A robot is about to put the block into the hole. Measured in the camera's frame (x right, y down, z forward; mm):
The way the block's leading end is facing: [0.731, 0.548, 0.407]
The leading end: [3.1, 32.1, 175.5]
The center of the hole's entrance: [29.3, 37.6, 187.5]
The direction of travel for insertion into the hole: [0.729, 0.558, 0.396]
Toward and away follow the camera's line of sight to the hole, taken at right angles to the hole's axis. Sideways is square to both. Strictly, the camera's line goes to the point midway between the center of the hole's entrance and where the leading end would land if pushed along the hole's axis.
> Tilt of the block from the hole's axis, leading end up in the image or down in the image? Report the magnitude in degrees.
1 degree up
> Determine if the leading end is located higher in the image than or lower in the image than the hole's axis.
Lower
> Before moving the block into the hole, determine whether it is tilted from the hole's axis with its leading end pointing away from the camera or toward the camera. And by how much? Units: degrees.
1 degree away
